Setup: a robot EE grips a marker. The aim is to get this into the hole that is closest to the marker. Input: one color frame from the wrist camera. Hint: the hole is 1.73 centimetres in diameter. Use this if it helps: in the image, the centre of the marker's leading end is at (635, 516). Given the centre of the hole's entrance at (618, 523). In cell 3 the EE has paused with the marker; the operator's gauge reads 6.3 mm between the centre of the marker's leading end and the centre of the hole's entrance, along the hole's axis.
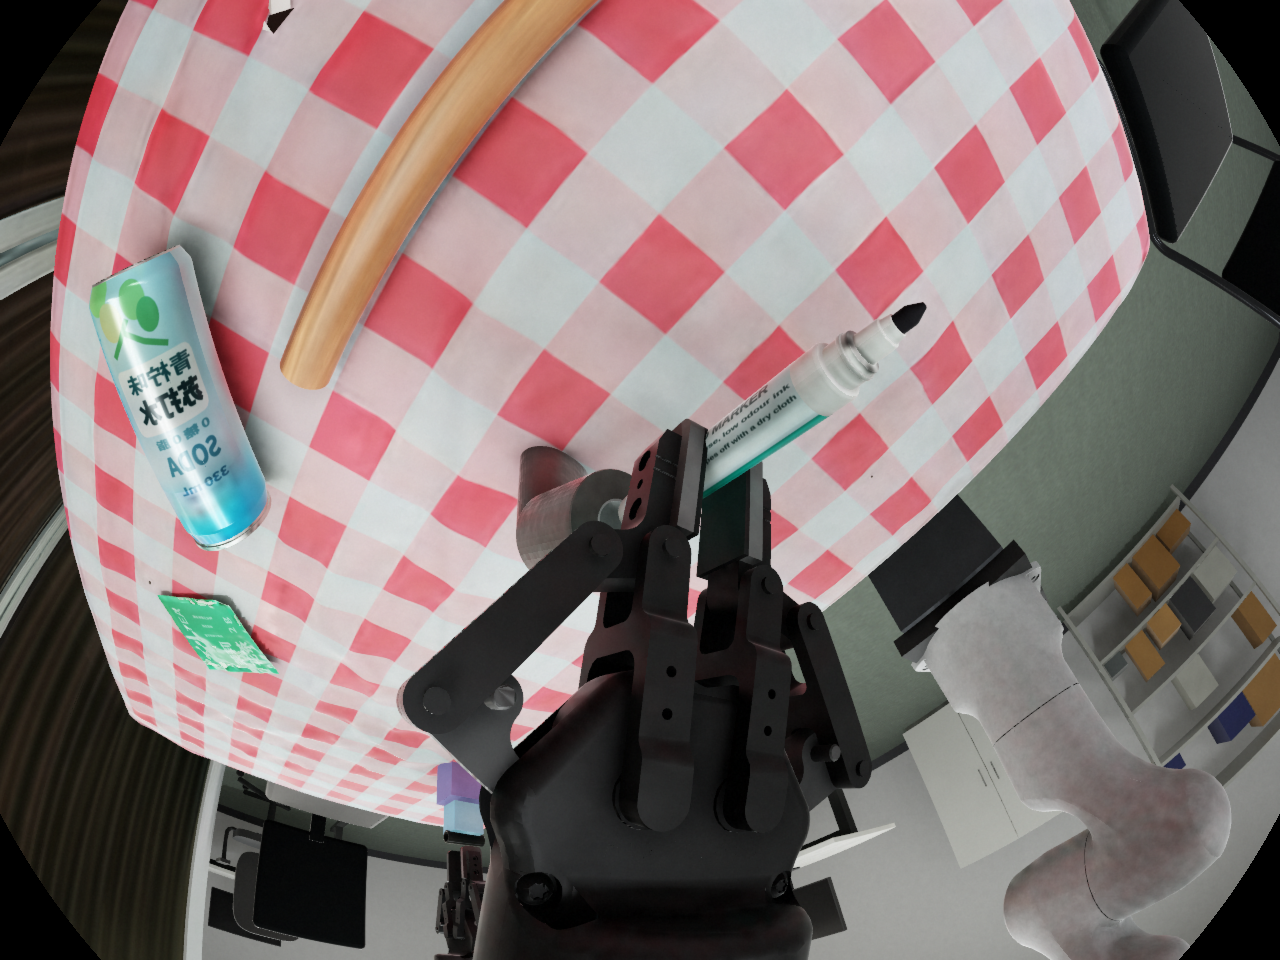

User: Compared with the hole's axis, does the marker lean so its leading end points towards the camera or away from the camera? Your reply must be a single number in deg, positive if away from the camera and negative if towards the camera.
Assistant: 5
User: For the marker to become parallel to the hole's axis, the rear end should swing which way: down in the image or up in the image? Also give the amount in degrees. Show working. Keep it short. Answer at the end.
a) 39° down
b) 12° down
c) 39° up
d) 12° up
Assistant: Leading end at (635, 516)
50 mm back along its center line: (715, 458)
If it were straight, that would be at (736, 490)
The difference has a component of 35.6 px up in the image
At about 3.31 px/mm, that's 35.6 / 3.31 = 10.8 mm
Its rear end leans asin(10.8 / 50) = 12° that way, so its leading end points down in the image
Answer: b
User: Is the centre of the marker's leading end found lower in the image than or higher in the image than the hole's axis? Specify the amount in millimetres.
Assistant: 1.0 mm higher
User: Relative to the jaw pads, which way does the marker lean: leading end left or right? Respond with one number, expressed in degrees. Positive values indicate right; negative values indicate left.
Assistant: 0
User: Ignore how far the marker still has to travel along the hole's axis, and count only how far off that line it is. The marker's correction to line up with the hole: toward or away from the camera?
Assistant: Toward
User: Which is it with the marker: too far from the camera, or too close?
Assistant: Too far from the camera, 3.6 mm.
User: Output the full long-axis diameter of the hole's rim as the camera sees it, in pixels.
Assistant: 45
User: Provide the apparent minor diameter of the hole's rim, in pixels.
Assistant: 36
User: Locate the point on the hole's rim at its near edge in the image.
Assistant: (600, 527)
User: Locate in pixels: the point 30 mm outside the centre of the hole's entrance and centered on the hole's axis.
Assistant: (671, 510)
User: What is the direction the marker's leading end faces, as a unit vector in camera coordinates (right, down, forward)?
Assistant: [-0.49, 0.40, 0.77]
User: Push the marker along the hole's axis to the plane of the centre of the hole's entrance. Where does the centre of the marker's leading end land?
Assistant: (625, 518)
